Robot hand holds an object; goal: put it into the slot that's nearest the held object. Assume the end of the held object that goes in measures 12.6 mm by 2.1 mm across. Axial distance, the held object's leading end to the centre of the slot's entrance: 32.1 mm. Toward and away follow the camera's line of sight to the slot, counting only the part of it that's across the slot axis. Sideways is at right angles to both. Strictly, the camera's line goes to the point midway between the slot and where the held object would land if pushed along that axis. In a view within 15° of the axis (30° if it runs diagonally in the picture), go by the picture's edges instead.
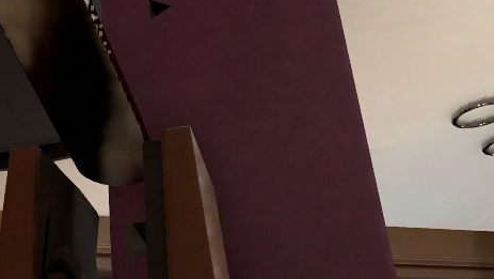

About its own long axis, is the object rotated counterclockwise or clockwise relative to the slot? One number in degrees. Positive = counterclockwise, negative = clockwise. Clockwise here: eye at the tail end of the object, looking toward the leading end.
-4
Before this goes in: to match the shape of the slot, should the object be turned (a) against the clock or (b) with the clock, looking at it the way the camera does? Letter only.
a
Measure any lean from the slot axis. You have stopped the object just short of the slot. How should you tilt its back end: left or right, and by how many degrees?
Left, 3°
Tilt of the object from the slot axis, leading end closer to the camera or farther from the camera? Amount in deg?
5° closer
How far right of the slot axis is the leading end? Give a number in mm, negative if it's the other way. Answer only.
-3
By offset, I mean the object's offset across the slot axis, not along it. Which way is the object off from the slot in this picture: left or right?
left
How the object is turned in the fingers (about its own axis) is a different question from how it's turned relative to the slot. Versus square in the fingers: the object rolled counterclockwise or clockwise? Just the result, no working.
clockwise
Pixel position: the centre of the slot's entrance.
[175, 233]
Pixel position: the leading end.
[125, 180]
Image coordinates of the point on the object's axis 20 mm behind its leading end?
[94, 115]
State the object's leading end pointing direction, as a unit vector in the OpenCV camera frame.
[0.18, 0.59, 0.79]
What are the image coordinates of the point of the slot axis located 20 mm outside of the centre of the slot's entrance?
[154, 196]
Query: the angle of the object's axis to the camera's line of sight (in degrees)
31
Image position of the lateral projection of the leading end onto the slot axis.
[139, 170]
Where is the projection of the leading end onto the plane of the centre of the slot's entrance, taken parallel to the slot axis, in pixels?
[163, 241]
